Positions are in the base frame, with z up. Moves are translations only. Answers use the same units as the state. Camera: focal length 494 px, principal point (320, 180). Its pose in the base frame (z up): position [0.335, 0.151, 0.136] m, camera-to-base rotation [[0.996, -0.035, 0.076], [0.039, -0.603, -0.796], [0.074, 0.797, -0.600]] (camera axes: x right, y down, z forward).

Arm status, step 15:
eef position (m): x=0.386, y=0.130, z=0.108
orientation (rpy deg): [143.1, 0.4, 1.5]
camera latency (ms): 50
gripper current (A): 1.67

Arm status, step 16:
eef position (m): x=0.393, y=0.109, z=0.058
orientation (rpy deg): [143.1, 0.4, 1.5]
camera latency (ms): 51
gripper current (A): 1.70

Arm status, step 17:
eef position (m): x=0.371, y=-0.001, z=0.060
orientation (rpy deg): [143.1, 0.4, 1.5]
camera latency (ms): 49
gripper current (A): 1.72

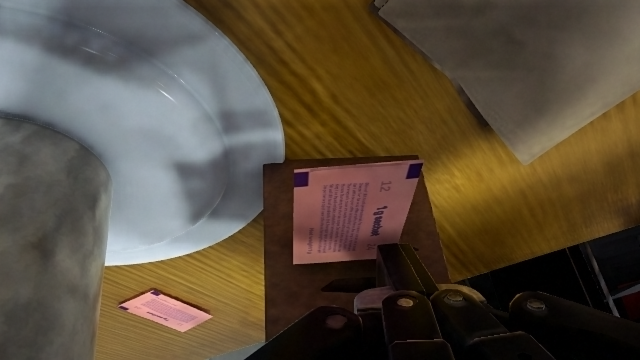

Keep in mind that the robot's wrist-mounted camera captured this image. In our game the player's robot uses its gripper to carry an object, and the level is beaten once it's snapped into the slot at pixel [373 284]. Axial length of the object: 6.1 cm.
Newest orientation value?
[143.1, 0.4, 1.5]
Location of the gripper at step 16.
x=0.393, y=0.109, z=0.058
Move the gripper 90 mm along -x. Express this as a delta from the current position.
x=-0.090, y=0.000, z=0.000
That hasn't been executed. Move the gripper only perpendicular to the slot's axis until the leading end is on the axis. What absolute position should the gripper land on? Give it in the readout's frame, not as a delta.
x=0.382, y=-0.001, z=0.065
